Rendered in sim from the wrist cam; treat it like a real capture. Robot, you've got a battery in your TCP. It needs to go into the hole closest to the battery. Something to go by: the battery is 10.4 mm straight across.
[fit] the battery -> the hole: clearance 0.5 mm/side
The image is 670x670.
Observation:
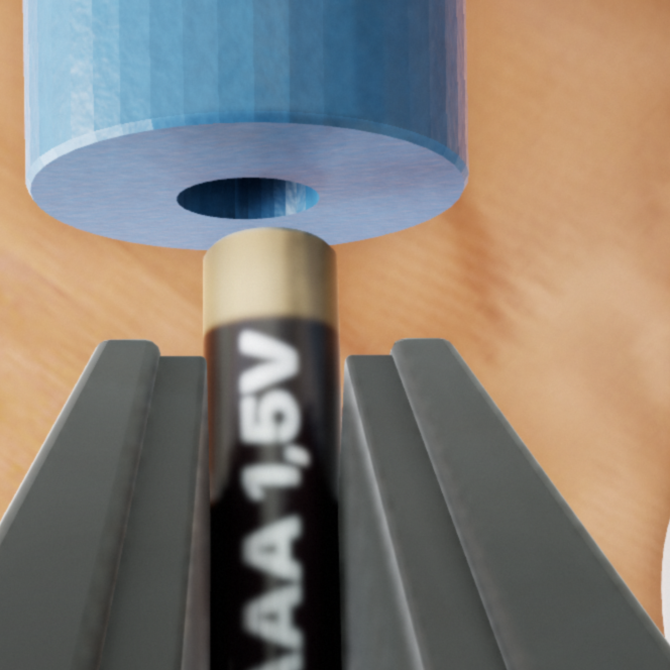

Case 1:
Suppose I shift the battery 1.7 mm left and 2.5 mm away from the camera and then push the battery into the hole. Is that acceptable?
No. Swing the battery's tail end 12° away from the camera, pivoting on its leading end. Then make that move, and guide it straight in.
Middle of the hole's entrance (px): (248, 199)
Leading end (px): (270, 239)
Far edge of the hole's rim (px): (249, 219)
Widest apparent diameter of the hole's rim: 143 px
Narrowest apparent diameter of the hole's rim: 42 px
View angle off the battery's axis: 64°
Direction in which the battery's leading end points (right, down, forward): [-0.01, -0.98, 0.20]
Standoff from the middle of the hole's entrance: 3.8 mm
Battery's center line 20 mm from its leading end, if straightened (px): (274, 497)
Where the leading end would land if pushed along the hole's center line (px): (269, 189)
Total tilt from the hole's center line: 12°
